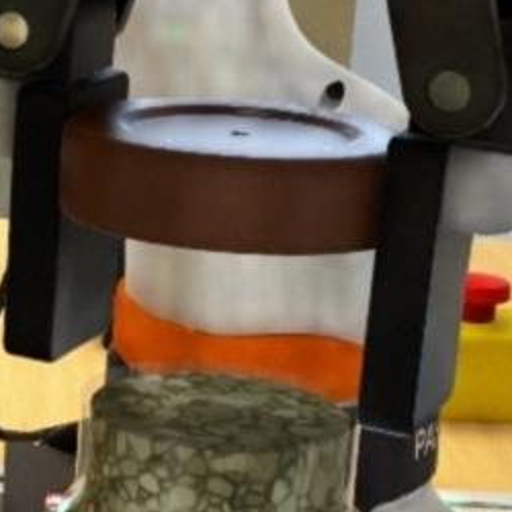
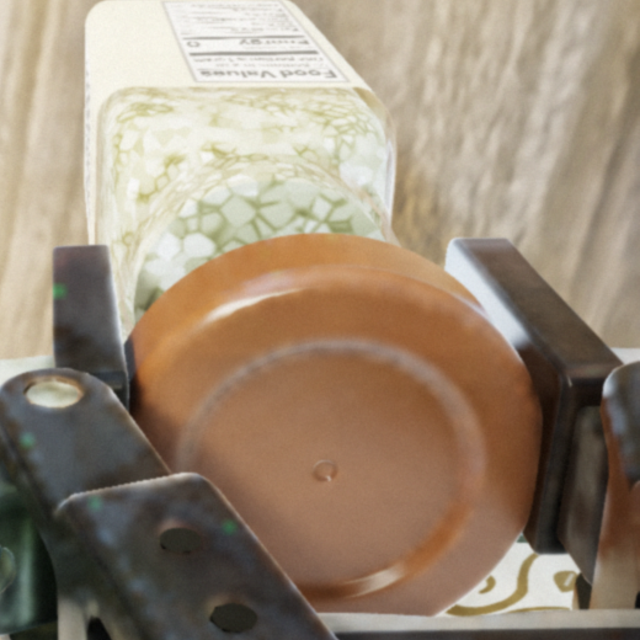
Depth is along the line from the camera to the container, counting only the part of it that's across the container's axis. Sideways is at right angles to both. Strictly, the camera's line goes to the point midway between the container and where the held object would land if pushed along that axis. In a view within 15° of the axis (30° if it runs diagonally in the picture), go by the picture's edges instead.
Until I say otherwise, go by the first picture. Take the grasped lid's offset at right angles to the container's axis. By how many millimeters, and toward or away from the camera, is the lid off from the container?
2.2 mm toward the camera.
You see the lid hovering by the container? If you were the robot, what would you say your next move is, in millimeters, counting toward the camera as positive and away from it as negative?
-2.2 mm
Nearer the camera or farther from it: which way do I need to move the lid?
Farther from it.
